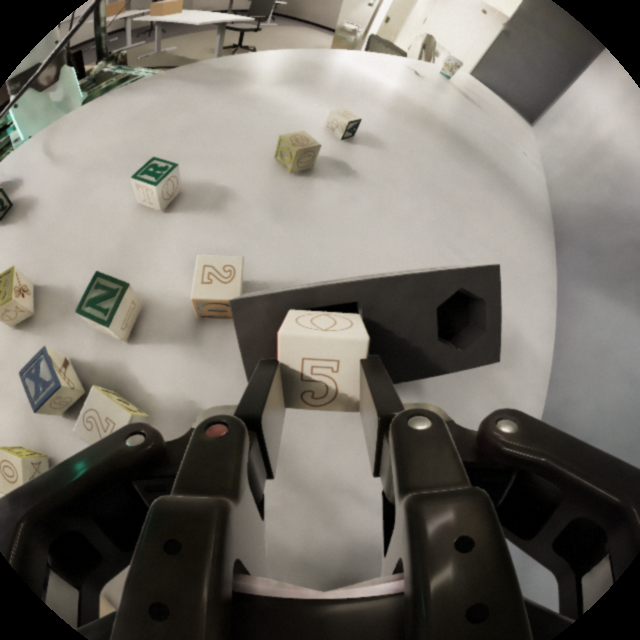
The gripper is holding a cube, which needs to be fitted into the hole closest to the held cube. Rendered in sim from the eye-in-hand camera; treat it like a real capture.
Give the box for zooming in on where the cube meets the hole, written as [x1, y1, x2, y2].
[220, 260, 400, 440]
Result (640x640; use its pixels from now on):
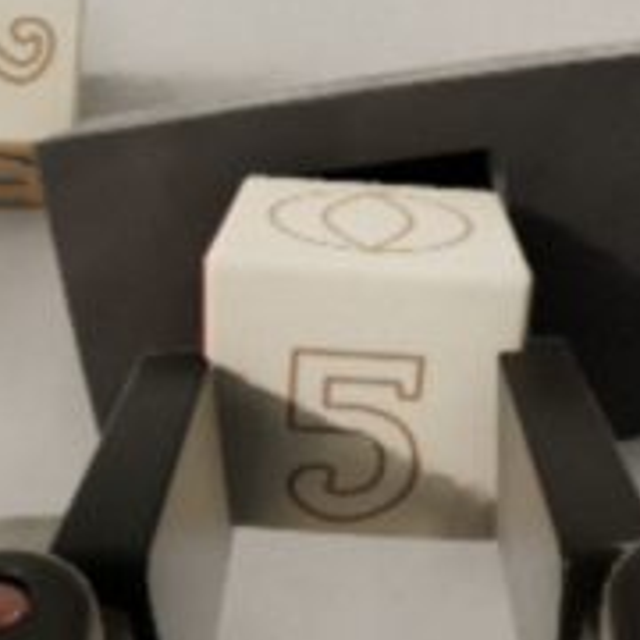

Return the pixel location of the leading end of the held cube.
(364, 297)

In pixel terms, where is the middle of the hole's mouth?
(386, 288)

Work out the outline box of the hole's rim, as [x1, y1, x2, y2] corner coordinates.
[237, 145, 526, 418]

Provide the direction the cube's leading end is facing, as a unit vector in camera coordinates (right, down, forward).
[0.03, -0.29, 0.96]

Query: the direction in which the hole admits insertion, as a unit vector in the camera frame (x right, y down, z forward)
[0.02, -0.21, 0.98]

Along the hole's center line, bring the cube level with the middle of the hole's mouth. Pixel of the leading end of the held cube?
(365, 290)

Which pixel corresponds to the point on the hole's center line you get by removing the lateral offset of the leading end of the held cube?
(386, 295)

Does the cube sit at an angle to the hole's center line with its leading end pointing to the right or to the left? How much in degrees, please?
0.2° right

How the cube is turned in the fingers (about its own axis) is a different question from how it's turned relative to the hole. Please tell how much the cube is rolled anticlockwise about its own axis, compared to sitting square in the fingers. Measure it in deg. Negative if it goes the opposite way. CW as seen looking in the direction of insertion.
-6.3

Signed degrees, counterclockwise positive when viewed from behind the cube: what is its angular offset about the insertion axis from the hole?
-12.1

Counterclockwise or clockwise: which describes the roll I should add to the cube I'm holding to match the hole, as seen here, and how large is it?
Counterclockwise, 12.1°.

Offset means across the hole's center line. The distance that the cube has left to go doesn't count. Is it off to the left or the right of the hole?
left

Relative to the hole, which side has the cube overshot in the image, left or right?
Left

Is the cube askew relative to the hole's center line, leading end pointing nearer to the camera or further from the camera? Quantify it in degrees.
4.5° nearer
